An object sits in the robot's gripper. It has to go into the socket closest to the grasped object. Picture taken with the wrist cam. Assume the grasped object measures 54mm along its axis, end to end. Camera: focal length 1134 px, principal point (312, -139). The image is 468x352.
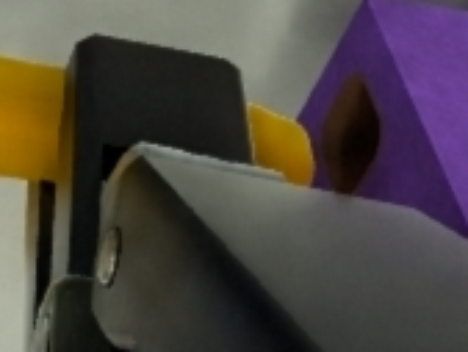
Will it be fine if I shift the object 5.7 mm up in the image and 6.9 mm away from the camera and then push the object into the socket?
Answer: Not yet. Tilt the object's back end 4.4 deg down in the image and 4.8 deg toward the camera, pivoting on its leading end. Then make that move, and push it straight in.
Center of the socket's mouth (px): (349, 136)
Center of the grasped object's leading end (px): (303, 174)
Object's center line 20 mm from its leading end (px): (159, 146)
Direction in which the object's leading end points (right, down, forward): [0.91, 0.27, 0.33]
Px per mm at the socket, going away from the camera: 3.4
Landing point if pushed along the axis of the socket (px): (370, 181)
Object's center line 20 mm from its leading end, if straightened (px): (161, 159)
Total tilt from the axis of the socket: 6.5 deg
